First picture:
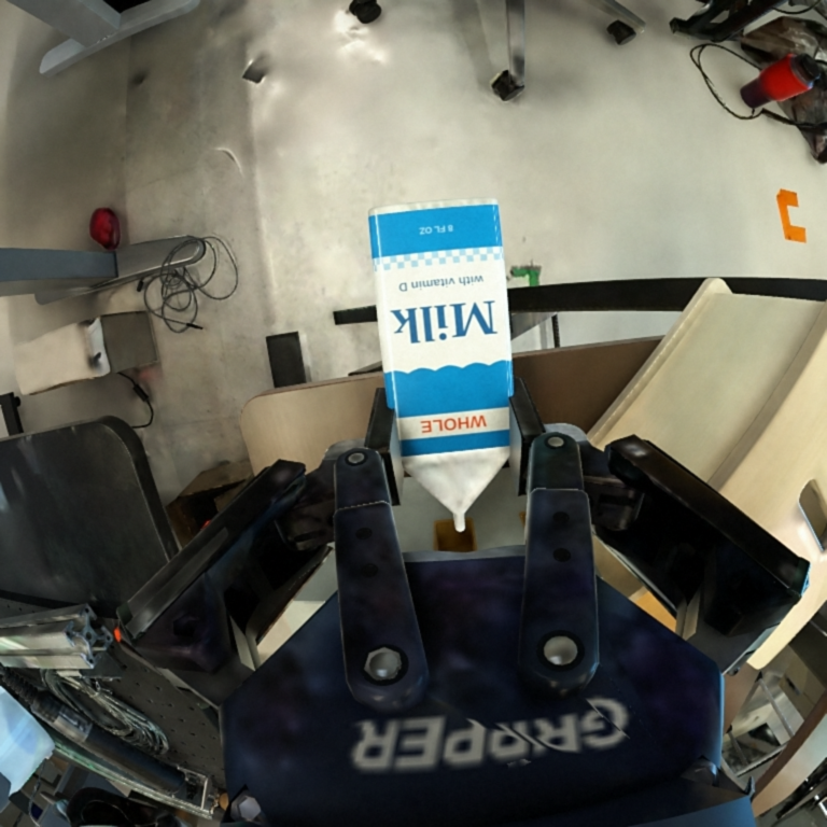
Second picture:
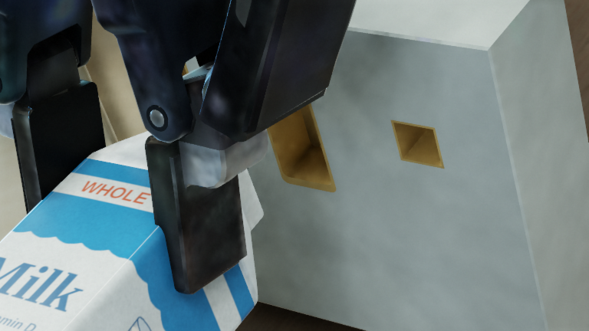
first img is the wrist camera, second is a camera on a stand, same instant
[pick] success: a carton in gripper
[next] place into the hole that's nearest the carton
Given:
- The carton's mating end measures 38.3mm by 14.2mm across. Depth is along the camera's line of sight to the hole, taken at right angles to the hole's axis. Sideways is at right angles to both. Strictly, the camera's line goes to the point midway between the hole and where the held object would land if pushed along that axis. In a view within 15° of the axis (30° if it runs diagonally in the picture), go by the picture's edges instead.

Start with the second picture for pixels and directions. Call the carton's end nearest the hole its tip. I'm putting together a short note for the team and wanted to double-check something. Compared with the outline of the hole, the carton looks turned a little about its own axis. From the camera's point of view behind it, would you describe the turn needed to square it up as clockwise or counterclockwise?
Clockwise
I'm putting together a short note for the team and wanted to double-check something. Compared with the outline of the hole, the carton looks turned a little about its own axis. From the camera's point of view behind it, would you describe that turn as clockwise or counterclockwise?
Counterclockwise
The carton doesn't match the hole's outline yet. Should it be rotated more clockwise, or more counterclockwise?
It should be rotated more clockwise.
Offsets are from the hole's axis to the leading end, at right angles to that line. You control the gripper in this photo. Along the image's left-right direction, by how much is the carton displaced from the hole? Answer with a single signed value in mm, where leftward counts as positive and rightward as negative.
+2.8 mm
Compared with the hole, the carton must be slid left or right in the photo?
Right
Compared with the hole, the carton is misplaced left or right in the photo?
Left
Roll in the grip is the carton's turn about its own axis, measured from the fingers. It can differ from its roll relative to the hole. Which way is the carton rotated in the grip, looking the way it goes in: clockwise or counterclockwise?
counterclockwise
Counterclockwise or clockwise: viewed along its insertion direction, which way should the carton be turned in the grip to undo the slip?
It should be turned clockwise in the grip.
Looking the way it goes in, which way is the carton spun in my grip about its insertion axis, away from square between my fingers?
Counterclockwise
